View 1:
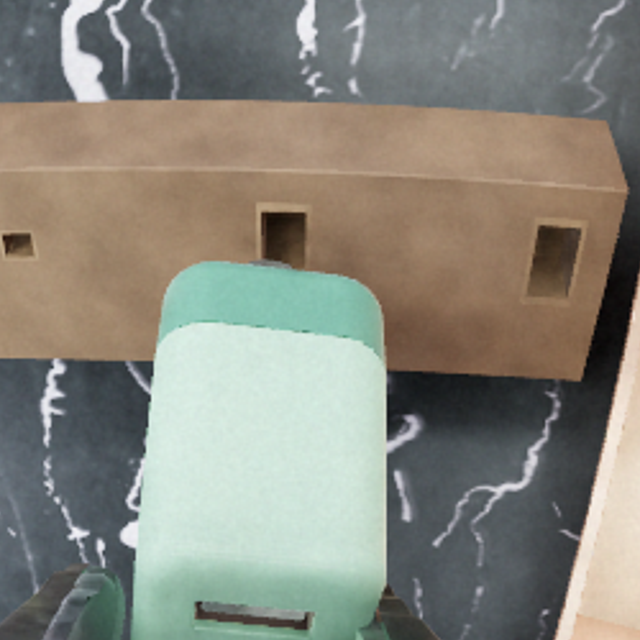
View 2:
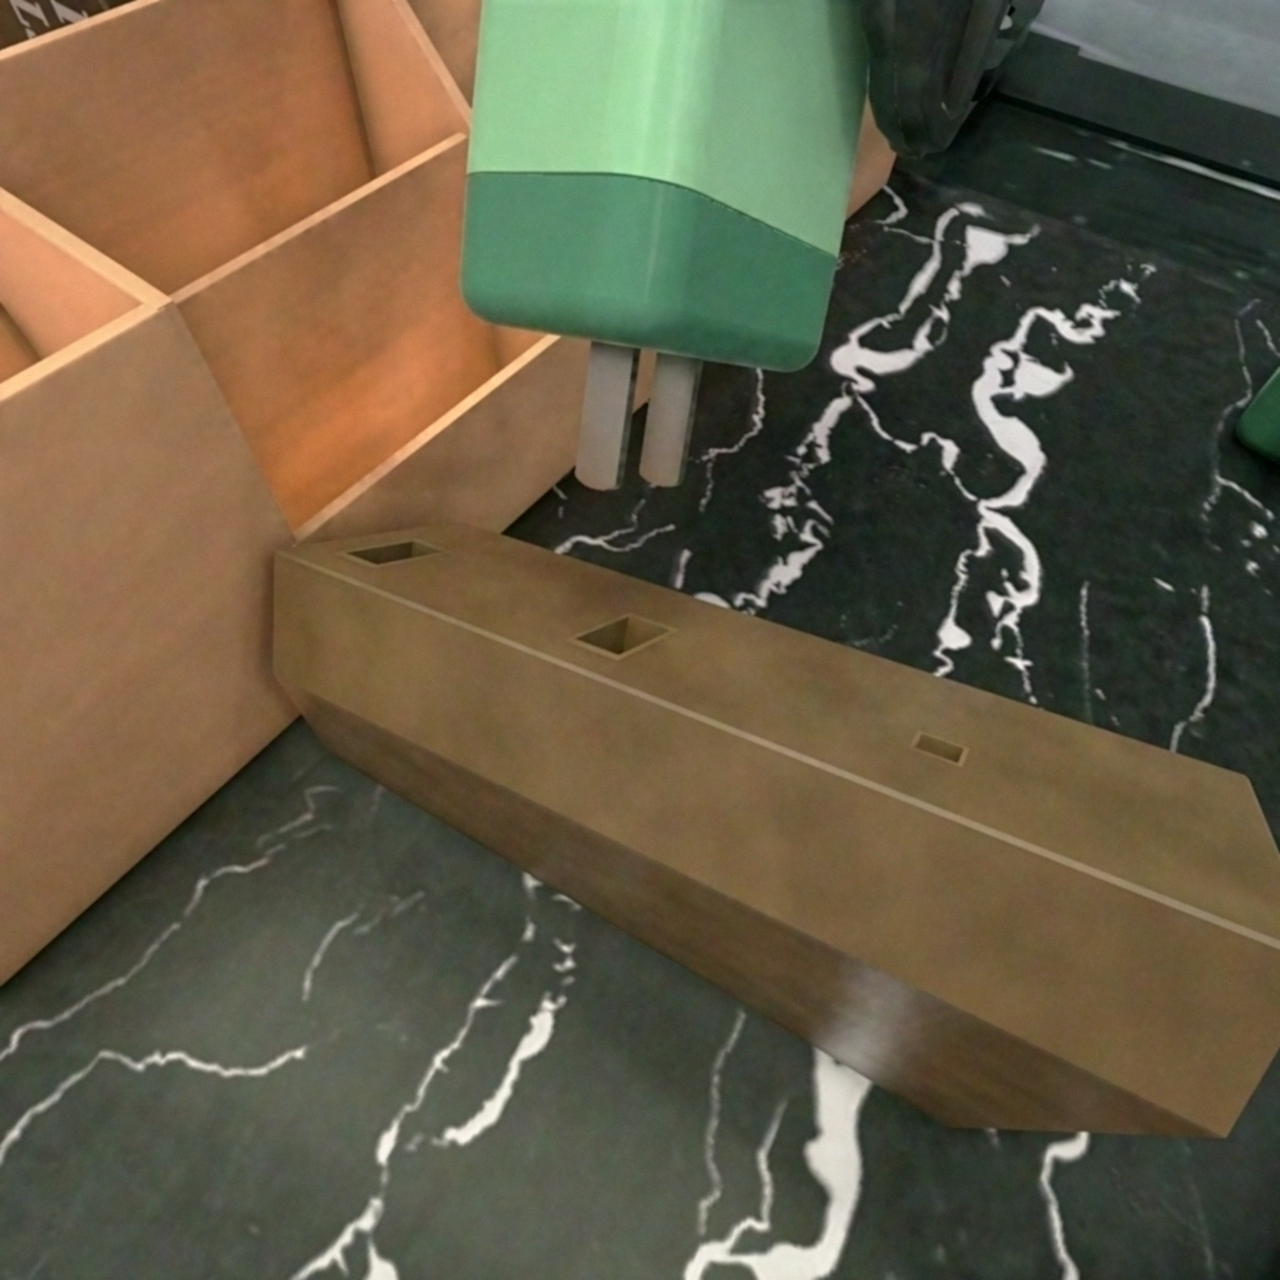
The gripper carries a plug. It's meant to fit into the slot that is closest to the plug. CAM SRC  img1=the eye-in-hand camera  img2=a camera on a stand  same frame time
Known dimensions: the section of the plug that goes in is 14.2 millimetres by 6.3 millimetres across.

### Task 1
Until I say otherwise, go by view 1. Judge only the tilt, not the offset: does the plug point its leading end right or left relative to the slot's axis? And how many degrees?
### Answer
left, 2°
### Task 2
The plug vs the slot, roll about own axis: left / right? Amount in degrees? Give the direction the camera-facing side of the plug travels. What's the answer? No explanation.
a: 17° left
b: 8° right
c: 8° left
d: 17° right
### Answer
b
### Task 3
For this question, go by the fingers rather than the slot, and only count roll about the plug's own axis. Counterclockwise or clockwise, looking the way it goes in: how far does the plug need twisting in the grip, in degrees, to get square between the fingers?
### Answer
counterclockwise, 6 degrees
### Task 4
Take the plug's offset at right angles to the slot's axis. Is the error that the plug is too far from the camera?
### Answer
No
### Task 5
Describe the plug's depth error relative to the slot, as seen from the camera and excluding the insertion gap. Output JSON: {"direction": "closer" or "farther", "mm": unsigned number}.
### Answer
{"direction": "closer", "mm": 8.4}
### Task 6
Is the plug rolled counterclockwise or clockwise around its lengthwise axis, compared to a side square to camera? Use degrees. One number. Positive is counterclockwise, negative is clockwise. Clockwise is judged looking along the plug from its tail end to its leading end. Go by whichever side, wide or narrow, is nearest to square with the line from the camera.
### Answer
-5
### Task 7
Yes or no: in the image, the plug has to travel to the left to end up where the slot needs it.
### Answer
No
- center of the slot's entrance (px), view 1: [283, 248]
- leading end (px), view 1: [264, 297]
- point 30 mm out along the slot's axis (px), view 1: [273, 376]
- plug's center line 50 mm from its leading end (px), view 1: [249, 582]
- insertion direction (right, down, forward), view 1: [0.09, -0.80, 0.59]
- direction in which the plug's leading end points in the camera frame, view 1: [0.07, -0.80, 0.59]
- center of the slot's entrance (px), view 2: [624, 634]
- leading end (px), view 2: [630, 486]
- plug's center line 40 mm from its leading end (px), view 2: [683, 113]
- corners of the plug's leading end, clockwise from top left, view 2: [572, 483], [643, 480], [682, 490], [614, 494]
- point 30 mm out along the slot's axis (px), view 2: [661, 420]
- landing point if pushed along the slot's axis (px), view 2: [602, 652]
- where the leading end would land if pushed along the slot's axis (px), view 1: [273, 206]
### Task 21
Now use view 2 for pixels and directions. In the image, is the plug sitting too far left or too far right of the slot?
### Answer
Left
